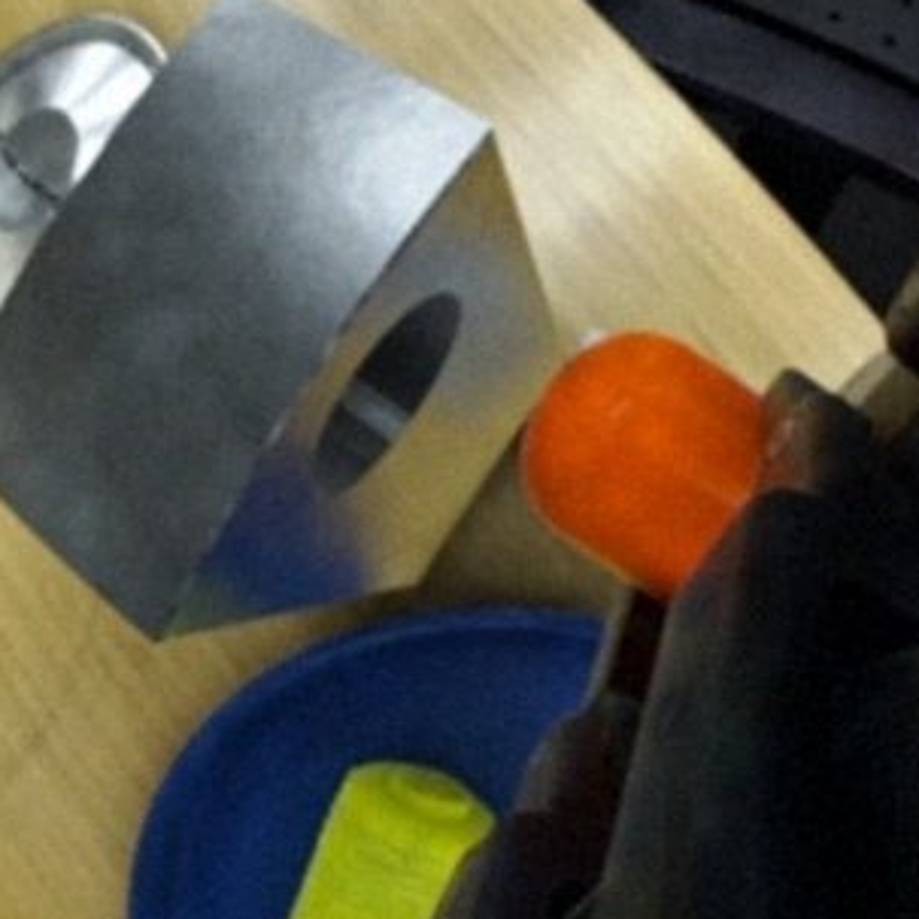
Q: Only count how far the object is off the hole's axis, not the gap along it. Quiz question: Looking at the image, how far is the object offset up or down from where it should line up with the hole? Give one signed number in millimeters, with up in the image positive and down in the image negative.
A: +13.8 mm
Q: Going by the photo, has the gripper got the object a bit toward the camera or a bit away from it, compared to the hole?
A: A bit toward the camera, 3.0 mm.
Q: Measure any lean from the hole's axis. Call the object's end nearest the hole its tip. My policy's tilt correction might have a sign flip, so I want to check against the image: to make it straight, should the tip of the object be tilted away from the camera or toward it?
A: The tip should be tilted away from the camera.
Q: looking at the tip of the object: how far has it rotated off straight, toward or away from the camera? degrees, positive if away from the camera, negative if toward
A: -2°
